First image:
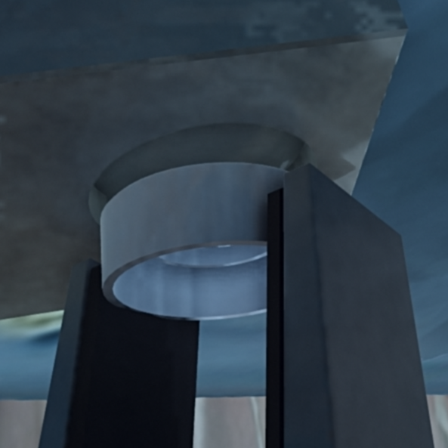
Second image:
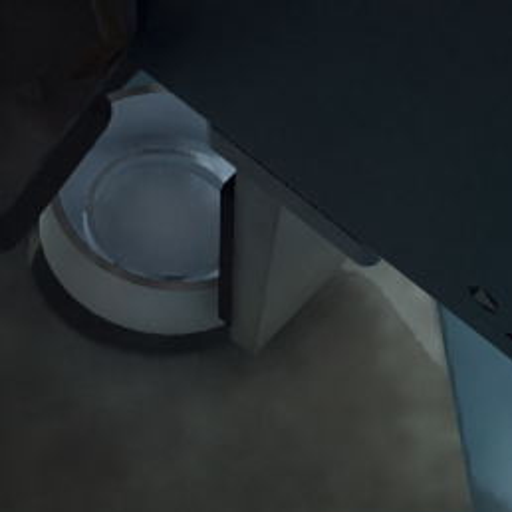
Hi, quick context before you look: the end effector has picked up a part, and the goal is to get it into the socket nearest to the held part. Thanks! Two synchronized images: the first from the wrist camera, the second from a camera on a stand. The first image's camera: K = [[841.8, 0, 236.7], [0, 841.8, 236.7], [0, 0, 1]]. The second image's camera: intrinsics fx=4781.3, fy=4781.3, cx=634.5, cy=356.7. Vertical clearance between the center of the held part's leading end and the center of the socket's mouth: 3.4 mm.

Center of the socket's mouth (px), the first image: (204, 191)
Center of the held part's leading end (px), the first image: (212, 211)
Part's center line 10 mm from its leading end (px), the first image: (217, 272)
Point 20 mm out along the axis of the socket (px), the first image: (228, 308)
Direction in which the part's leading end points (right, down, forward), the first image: [-0.09, -0.92, 0.38]
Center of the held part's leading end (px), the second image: (161, 234)
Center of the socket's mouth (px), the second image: (157, 253)
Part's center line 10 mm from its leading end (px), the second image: (169, 194)
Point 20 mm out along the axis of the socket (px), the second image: (160, 162)
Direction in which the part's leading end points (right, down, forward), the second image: [-0.20, 0.52, 0.83]
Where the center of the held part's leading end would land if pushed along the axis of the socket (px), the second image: (161, 249)
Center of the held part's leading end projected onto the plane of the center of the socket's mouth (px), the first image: (208, 192)
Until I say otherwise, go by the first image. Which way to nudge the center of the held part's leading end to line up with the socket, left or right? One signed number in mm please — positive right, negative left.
-1
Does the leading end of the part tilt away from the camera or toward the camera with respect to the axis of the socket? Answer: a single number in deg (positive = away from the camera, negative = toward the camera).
-4
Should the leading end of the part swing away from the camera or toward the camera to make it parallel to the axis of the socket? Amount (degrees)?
4° away
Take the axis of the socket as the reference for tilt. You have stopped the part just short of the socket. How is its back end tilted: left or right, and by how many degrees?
Left, 6°
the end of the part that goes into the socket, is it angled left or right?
right
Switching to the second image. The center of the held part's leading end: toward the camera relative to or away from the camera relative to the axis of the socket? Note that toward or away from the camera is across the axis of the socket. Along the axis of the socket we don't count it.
Away
